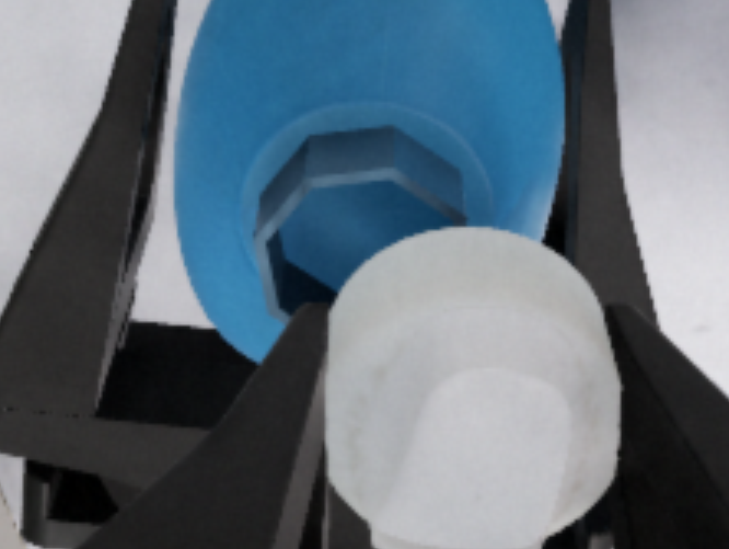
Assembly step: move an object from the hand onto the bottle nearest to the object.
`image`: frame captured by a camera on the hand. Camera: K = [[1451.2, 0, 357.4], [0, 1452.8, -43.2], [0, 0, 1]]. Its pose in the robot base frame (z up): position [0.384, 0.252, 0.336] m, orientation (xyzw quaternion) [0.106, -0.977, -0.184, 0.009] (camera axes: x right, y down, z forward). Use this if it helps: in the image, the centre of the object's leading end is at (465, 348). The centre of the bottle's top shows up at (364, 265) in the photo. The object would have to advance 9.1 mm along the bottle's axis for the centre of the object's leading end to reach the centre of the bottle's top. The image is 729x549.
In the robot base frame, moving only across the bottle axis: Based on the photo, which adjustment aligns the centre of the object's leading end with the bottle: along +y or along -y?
-y
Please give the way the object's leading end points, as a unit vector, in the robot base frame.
[0.01, -0.02, -1.00]
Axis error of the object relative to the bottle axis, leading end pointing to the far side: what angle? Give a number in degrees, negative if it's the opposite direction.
-1
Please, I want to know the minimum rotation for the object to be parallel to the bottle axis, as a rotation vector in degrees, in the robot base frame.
[1, 0, 0]
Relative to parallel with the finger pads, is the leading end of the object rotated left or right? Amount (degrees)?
0 deg
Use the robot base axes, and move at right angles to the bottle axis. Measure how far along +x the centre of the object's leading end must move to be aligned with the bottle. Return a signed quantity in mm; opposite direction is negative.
+12.2
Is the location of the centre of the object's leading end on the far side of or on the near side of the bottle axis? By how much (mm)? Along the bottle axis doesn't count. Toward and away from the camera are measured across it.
Far side, 5.1 mm
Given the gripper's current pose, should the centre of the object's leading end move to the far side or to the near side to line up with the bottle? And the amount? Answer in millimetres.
Near side, 5.1 mm
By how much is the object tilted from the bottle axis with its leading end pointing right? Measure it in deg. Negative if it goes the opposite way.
0
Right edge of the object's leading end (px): (607, 345)
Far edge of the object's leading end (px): (466, 460)
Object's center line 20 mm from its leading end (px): (475, 474)
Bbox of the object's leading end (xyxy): [324, 227, 606, 460]
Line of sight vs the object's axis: 37 deg
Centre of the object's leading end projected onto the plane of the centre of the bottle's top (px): (461, 300)
